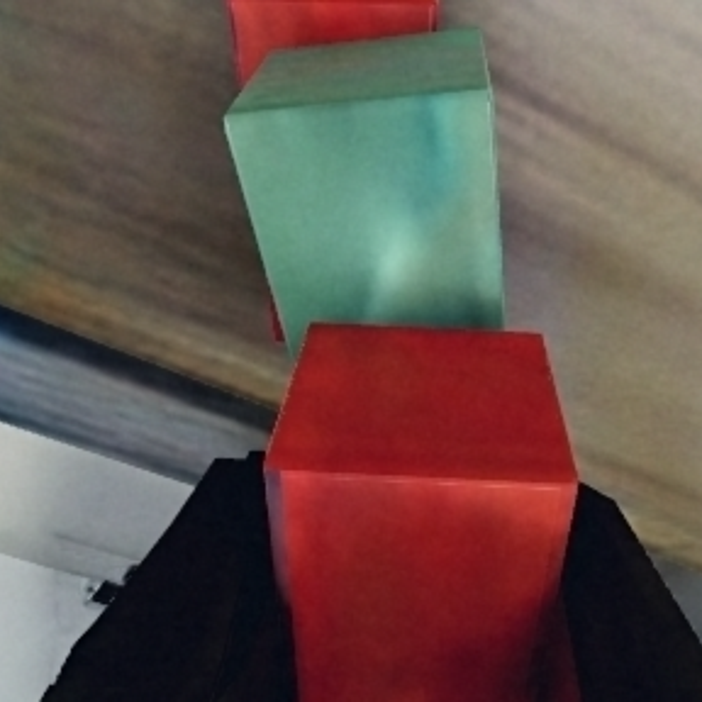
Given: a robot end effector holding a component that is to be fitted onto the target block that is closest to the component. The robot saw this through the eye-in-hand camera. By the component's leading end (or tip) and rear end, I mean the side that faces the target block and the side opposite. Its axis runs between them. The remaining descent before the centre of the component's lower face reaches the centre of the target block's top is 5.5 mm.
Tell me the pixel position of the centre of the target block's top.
(391, 326)

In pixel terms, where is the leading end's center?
(418, 499)

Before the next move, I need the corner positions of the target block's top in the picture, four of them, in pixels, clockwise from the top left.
(216, 115), (494, 83), (514, 473), (324, 484)

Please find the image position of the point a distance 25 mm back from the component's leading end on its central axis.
(413, 639)

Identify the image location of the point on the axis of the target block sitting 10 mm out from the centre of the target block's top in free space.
(386, 372)

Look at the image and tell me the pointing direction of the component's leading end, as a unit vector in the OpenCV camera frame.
[0.03, -0.49, 0.87]

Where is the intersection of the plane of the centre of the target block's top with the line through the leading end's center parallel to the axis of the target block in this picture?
(419, 472)

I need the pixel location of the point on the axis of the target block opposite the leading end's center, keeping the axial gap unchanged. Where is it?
(389, 350)

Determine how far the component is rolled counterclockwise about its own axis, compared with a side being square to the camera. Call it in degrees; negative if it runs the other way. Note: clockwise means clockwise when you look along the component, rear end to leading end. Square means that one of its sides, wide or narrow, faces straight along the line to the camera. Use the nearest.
0

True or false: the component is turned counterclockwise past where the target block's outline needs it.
False

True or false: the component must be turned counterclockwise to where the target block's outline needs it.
True

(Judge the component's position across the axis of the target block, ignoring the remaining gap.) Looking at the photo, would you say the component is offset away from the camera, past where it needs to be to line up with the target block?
Yes

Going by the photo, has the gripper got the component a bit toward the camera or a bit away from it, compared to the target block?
A bit away from the camera, 28.1 mm.

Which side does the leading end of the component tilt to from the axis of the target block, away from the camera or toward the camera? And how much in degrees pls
away, 8 degrees

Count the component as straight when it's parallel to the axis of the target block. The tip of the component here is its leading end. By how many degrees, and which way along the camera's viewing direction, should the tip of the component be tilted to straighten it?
8° toward the camera

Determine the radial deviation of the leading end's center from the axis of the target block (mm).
28.6 mm
